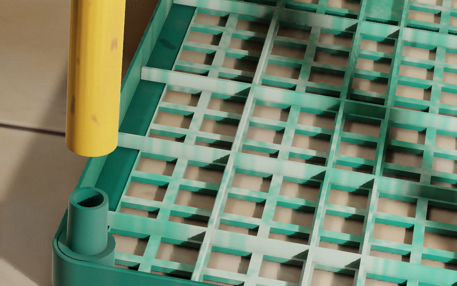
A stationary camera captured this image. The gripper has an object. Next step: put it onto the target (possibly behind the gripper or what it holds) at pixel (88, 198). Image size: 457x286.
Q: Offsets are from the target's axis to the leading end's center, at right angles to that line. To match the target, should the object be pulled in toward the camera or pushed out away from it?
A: Pushed out

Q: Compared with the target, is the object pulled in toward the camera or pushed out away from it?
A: Pulled in
